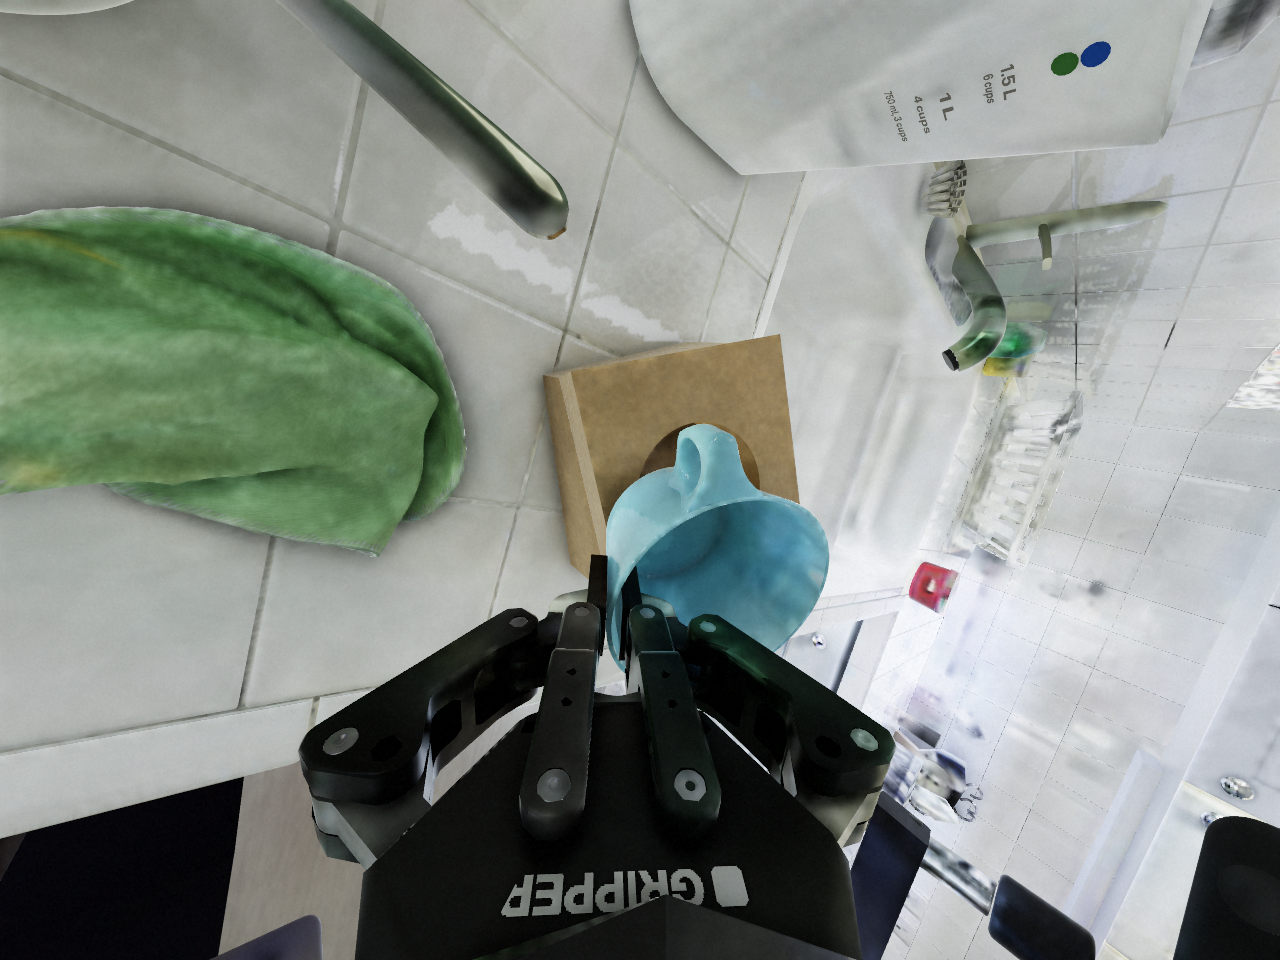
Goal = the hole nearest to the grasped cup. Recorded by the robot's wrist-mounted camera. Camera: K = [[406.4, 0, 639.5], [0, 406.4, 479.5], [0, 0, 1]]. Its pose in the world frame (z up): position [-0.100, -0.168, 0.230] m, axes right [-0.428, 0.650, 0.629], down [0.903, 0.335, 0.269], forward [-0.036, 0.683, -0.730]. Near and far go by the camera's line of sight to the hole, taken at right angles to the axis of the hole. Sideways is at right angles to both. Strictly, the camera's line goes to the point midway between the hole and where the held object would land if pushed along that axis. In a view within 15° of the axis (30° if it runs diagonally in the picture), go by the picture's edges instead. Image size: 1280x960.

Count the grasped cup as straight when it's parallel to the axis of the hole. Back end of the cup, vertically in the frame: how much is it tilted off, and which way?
17°, down
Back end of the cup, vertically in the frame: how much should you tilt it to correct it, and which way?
17°, up
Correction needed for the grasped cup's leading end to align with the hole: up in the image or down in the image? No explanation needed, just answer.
up
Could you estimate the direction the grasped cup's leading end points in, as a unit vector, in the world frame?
[-0.29, 0.23, -0.93]
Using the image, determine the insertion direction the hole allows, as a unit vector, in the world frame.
[0.00, 0.35, -0.94]
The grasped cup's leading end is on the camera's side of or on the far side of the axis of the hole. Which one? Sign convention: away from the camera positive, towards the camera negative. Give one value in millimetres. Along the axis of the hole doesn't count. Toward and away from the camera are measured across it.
-19
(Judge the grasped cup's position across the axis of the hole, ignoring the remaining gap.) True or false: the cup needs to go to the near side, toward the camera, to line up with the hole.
False
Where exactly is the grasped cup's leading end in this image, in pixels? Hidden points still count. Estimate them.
(666, 522)
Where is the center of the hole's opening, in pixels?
(702, 493)
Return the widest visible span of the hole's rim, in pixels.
140
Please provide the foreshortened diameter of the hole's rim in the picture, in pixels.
120
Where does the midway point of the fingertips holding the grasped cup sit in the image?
(611, 575)
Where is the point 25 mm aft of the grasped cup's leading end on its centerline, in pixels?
(685, 549)
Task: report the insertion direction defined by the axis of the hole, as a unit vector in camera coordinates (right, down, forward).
[-0.36, -0.14, 0.92]
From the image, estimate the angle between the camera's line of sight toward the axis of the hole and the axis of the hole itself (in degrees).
32
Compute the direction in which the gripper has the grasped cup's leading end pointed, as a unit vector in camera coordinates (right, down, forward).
[-0.31, -0.44, 0.84]
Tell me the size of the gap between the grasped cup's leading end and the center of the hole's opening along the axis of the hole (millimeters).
10
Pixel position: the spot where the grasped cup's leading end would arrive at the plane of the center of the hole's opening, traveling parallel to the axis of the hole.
(659, 518)
